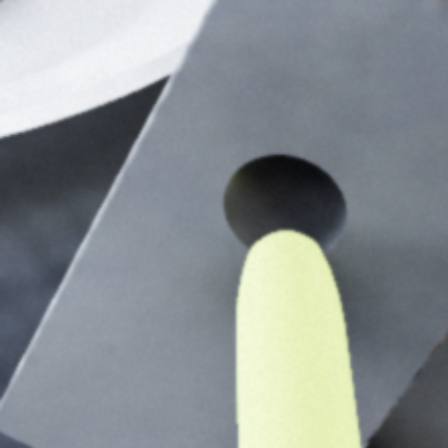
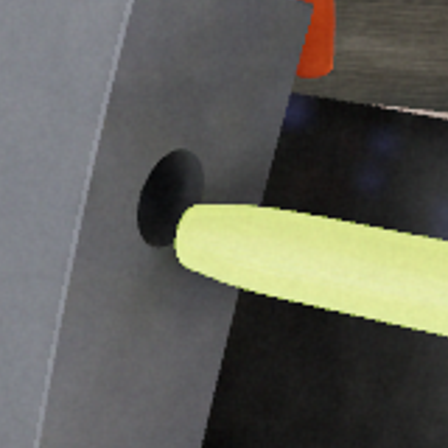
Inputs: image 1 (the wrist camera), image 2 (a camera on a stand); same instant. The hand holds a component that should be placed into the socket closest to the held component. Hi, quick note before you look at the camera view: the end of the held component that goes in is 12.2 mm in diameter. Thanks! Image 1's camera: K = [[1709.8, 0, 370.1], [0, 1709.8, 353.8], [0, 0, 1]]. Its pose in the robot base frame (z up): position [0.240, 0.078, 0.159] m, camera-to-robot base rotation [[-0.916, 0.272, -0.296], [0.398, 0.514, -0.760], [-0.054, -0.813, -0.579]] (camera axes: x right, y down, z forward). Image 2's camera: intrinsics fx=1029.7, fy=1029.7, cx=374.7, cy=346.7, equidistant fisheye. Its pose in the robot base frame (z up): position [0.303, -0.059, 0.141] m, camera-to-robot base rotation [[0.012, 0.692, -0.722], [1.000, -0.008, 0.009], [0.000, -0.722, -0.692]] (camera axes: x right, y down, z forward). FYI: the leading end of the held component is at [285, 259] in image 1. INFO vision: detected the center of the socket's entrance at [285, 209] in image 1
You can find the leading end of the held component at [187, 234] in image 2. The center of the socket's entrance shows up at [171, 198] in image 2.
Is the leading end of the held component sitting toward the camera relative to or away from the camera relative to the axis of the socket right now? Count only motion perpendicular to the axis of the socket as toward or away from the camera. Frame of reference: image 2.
Away
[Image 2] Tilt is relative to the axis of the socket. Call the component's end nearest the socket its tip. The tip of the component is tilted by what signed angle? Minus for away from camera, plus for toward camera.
+9°
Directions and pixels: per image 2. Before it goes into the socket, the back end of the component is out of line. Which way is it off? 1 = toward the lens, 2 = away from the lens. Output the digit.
2
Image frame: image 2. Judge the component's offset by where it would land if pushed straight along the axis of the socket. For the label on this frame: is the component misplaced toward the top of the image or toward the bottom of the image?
Bottom
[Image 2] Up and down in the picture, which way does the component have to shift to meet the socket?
Up
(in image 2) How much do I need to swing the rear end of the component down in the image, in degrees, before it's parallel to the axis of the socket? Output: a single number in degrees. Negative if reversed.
9
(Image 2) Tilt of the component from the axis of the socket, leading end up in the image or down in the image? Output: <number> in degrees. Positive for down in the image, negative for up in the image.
9
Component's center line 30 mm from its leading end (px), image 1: [296, 414]
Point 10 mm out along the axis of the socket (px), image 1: [269, 255]
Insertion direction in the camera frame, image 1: [0.14, -0.58, 0.80]
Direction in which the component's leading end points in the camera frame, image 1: [-0.08, -0.58, 0.81]
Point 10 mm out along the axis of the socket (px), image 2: [227, 219]
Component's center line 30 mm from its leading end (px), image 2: [386, 276]
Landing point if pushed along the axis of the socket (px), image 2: [175, 229]
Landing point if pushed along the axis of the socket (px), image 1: [288, 249]
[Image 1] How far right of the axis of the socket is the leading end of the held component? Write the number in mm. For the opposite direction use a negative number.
1.9
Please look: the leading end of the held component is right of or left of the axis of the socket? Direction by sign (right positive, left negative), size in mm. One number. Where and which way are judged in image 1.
1.9
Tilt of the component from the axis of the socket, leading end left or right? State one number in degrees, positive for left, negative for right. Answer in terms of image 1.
12
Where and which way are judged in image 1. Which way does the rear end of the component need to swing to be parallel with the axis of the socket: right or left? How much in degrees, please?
Left, 12°
